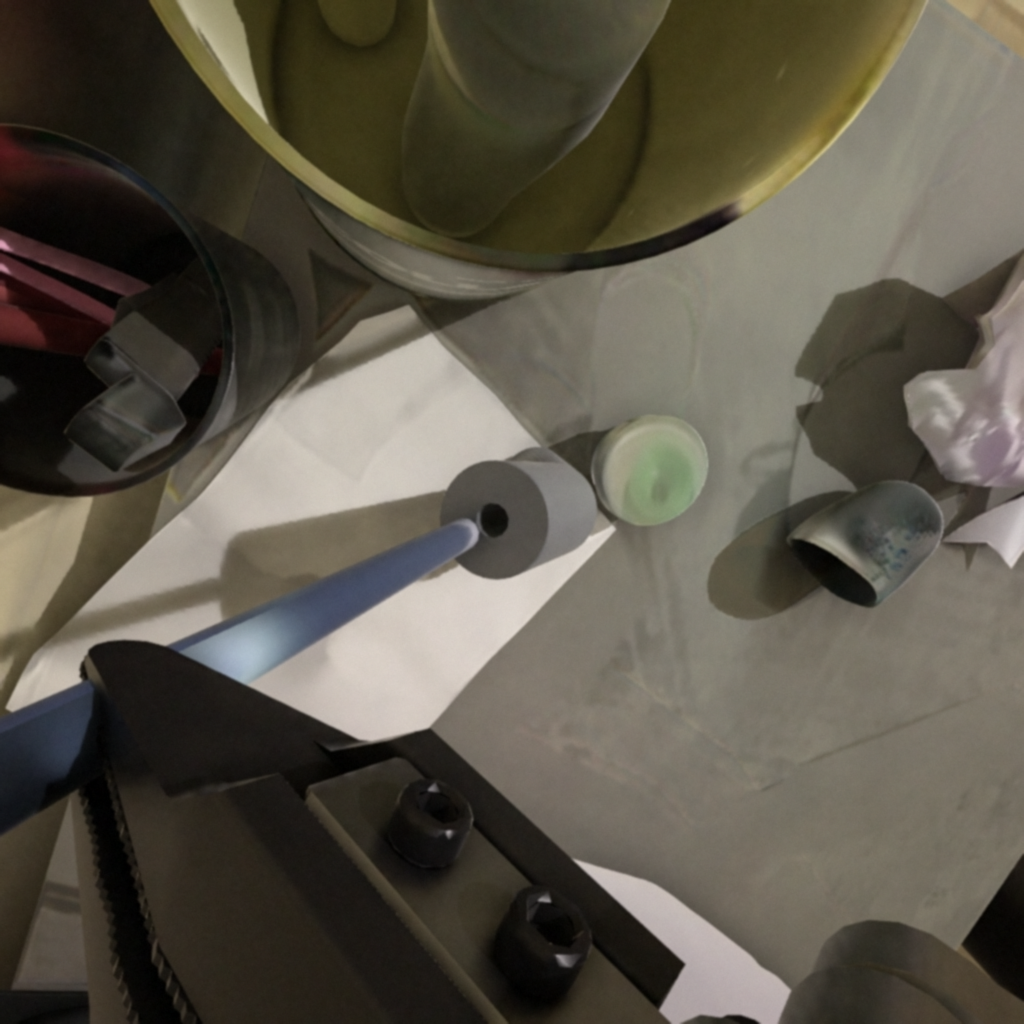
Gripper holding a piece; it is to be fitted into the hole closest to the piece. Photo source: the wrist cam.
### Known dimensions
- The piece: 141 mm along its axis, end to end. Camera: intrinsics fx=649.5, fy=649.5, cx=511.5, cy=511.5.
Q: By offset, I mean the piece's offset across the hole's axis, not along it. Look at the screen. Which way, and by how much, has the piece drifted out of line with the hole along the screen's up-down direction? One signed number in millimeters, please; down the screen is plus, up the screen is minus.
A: +2 mm

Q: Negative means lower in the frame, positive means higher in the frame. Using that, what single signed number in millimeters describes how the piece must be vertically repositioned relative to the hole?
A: +2 mm

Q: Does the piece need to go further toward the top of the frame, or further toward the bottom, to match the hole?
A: Further toward the top

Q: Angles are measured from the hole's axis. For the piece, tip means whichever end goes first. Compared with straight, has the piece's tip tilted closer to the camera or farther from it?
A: Farther from the camera.

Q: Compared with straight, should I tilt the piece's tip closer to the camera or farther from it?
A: Closer to the camera.

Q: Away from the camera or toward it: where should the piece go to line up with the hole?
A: Toward it

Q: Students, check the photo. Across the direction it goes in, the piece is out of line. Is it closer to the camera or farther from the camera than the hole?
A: Farther

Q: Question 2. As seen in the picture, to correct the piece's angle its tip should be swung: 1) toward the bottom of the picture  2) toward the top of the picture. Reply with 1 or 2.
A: 1

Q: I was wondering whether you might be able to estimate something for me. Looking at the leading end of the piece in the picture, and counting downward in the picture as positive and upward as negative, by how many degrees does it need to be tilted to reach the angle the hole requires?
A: +5°

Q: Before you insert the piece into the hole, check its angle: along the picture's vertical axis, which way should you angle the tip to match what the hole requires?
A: Down
